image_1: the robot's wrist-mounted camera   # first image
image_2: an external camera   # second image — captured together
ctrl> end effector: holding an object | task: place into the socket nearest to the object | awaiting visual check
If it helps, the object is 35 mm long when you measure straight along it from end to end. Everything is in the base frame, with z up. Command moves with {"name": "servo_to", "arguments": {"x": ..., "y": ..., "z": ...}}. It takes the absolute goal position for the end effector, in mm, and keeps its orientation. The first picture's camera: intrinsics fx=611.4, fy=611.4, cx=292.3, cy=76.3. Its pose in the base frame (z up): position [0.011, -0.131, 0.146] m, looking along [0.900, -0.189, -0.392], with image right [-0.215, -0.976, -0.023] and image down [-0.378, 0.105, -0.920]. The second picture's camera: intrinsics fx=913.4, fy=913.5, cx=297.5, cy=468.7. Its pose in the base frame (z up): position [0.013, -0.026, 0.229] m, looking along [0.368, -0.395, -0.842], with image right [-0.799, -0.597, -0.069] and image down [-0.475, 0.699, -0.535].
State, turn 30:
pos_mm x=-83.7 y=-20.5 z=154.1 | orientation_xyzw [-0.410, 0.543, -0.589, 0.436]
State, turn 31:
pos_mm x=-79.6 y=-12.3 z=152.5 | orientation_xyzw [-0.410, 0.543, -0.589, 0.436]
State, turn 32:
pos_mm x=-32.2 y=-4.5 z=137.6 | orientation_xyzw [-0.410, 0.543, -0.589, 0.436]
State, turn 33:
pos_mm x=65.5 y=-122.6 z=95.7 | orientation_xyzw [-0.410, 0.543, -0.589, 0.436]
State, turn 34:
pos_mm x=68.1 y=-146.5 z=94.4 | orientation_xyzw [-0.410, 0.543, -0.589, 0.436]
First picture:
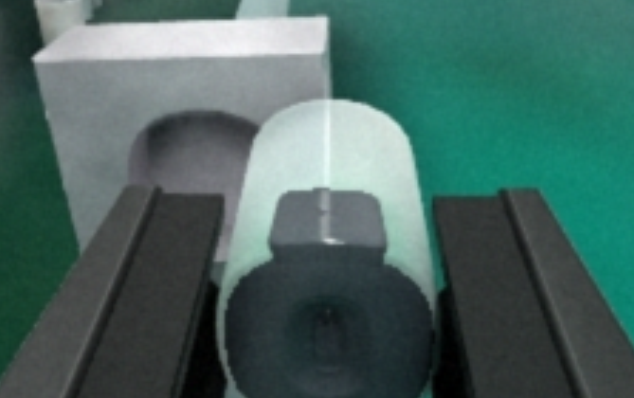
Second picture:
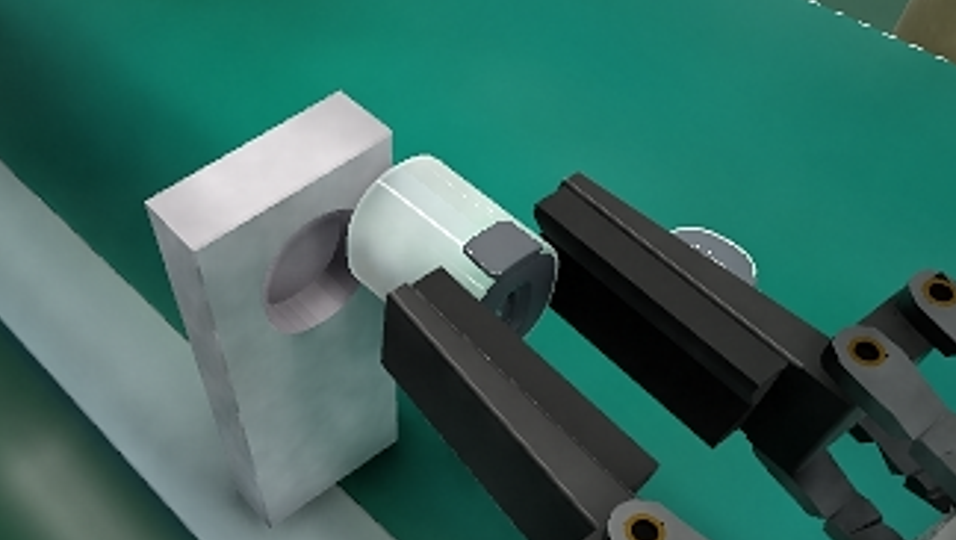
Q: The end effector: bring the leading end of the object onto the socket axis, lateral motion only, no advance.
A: {"name": "servo_to", "arguments": {"x": 74.3, "y": -126.5, "z": 91.7}}
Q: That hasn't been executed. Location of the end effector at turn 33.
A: x=65.5 y=-122.6 z=95.7
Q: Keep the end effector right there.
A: {"name": "servo_to", "arguments": {"x": 68.1, "y": -146.5, "z": 94.4}}
